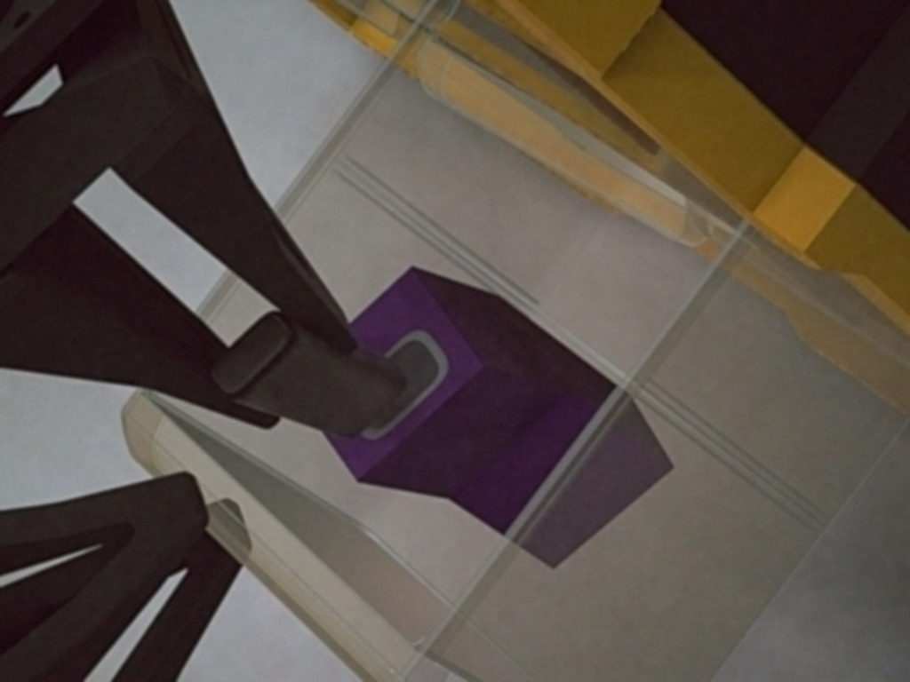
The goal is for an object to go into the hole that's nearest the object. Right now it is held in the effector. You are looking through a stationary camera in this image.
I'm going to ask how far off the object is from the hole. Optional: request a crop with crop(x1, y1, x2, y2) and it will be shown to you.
crop(140, 210, 530, 600)
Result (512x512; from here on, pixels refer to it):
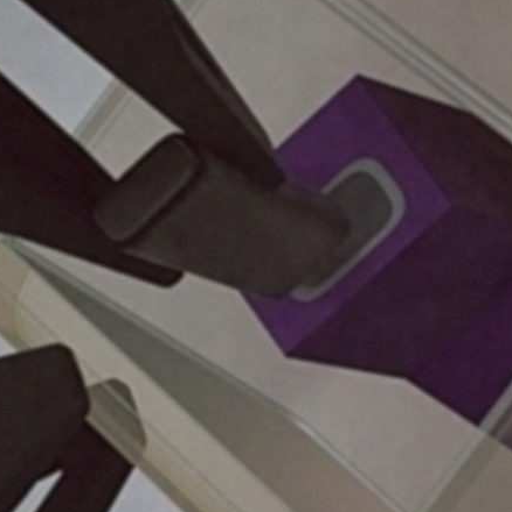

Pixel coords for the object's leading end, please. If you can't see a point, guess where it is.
(302, 249)

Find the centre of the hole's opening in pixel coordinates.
(335, 229)

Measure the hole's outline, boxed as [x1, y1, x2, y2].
[278, 170, 392, 288]

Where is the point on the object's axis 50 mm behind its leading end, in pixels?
(169, 198)

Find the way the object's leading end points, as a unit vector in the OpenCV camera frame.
[0.34, 0.16, 0.93]

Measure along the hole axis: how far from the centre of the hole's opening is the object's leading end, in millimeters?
5.8 mm

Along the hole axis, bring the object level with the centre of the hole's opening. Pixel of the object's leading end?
(319, 253)

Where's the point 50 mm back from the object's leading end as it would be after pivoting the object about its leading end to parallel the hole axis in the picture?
(142, 211)

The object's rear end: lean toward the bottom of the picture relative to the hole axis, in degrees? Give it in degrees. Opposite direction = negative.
-3

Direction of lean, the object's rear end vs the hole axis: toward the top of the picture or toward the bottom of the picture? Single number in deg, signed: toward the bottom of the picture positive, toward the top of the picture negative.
-3

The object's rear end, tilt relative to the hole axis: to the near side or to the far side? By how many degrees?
Near side, 4°

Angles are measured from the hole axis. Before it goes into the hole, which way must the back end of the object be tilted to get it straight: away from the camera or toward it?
The back end must be tilted 4° away from the camera.

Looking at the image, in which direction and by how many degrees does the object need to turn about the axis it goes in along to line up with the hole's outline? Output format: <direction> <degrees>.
clockwise 2

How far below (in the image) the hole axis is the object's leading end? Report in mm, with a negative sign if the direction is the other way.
+4.1

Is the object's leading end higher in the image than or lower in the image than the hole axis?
Lower

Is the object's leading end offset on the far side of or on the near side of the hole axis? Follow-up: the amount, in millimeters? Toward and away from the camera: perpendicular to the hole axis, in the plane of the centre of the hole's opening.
Far side, 1.7 mm

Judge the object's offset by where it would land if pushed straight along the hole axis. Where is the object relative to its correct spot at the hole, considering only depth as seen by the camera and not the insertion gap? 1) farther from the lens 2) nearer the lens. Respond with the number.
1

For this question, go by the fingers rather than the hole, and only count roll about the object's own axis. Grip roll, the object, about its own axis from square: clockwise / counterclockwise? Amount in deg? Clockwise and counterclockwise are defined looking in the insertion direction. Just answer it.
0°
